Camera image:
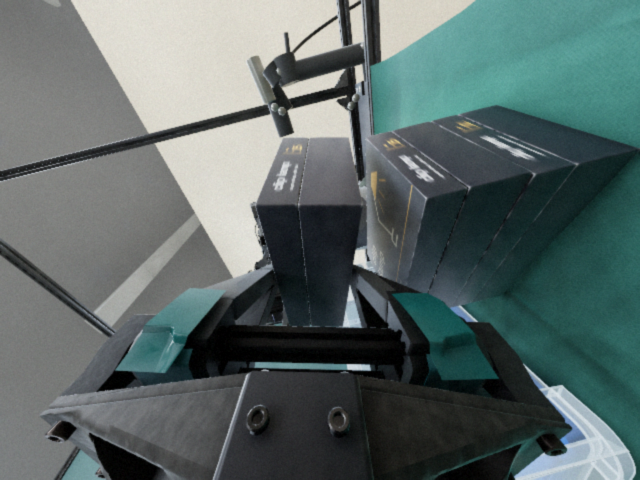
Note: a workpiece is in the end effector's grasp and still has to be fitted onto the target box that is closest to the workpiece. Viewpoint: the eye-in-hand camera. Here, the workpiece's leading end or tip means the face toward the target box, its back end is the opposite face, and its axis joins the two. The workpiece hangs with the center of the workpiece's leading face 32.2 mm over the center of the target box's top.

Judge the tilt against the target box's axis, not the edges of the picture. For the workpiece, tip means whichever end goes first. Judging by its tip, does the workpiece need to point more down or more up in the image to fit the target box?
up

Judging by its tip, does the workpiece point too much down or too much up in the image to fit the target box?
down

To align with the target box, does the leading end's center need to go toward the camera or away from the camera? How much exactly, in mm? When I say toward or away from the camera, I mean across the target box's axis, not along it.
Unclear from this view: probably between 3 mm toward and 9 mm away. A closer look or another angle would help.

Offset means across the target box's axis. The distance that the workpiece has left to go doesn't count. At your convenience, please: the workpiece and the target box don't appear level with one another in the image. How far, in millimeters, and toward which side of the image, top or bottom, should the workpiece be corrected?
Toward the bottom, 5 mm

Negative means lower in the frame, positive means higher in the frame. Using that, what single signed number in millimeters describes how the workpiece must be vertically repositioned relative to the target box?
-5 mm

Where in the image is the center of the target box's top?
(382, 239)

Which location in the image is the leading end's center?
(345, 242)

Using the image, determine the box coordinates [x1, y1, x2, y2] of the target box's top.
[365, 136, 425, 322]

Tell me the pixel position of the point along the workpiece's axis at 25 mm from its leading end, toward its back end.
(316, 242)

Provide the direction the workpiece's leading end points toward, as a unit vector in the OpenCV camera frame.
[1.00, 0.01, -0.03]

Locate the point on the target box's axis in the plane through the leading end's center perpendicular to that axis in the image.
(346, 247)

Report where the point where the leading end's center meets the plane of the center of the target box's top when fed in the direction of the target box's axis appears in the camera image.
(382, 233)
